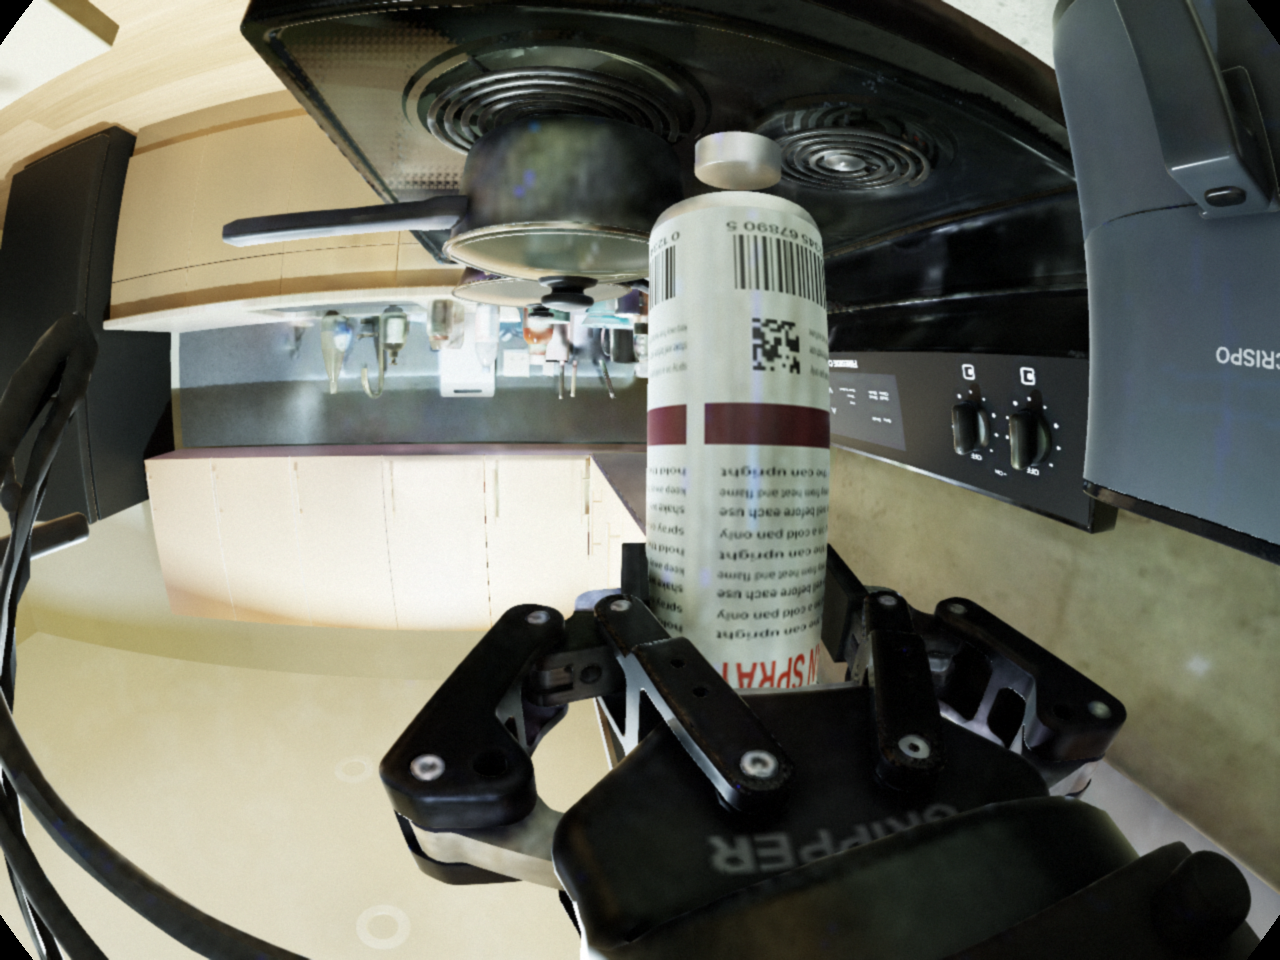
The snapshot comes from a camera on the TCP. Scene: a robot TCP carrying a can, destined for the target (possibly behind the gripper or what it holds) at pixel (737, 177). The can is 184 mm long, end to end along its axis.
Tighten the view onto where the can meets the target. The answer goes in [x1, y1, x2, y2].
[520, 100, 940, 520]
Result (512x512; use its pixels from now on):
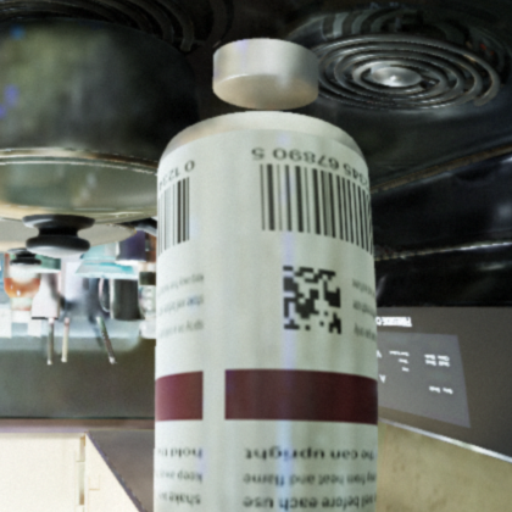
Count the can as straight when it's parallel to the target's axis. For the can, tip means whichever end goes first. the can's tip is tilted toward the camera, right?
no
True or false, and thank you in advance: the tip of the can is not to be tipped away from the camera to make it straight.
True
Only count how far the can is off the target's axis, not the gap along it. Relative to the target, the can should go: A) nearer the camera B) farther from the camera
A
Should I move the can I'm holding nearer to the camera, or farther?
I should move it nearer.
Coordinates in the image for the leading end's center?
(262, 155)
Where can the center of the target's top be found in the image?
(265, 94)
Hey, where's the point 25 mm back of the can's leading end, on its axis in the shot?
(265, 246)
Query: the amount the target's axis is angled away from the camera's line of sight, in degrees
69
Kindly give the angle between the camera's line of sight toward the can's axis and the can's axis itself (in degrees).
64
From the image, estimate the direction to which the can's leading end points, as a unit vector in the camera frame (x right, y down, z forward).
[0.01, -1.00, -0.03]
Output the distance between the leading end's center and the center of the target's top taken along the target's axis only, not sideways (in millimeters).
14.2
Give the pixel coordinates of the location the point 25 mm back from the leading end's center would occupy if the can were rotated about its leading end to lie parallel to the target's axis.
(259, 250)
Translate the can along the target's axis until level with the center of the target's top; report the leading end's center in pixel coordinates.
(262, 105)
